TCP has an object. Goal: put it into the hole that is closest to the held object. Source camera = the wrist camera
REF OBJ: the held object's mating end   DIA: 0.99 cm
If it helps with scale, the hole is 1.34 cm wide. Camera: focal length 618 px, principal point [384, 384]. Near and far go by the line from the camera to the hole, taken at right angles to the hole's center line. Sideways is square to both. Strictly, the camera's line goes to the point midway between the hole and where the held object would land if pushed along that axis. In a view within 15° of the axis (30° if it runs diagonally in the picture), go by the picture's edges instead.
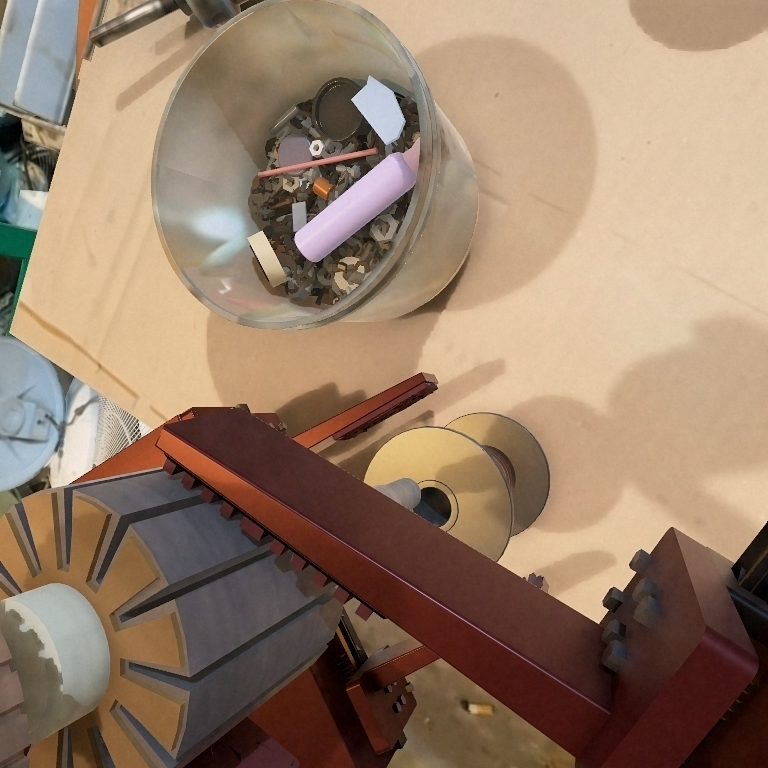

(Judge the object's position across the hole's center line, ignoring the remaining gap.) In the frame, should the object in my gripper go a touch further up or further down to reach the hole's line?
down
